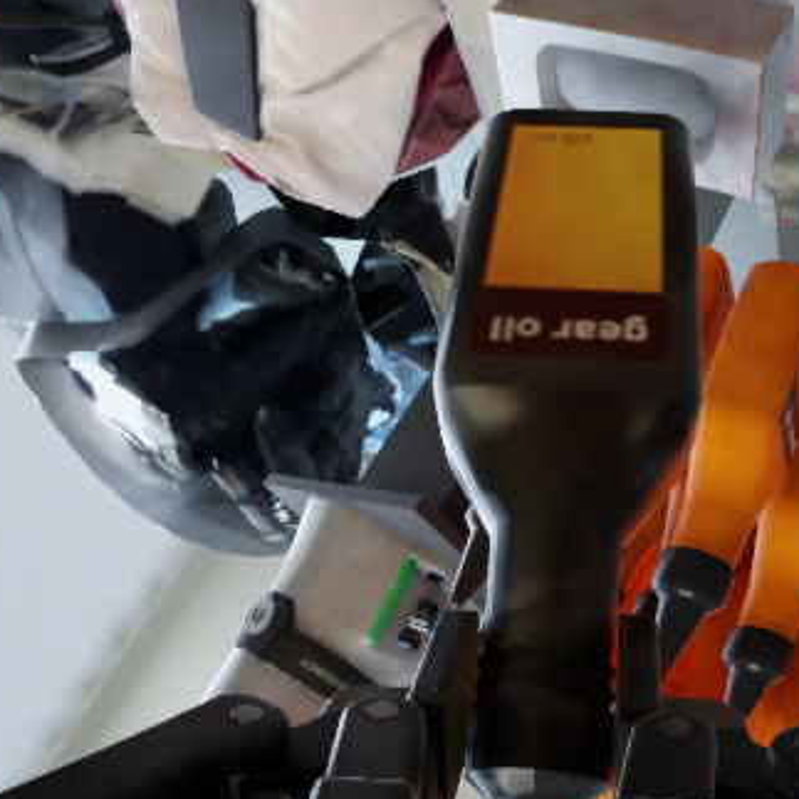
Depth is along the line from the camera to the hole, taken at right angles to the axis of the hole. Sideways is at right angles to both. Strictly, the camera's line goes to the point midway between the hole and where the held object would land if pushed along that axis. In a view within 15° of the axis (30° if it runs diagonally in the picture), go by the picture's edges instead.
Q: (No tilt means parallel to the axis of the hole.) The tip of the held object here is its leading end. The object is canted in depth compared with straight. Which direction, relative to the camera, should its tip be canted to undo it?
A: Toward the camera
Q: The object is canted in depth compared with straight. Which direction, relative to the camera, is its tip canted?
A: Away from the camera
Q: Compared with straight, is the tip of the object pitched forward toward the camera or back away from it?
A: The tip is pitched back away from the camera.
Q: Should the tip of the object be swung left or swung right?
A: It should be swung right.
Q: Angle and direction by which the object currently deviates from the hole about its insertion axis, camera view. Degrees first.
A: 4° clockwise
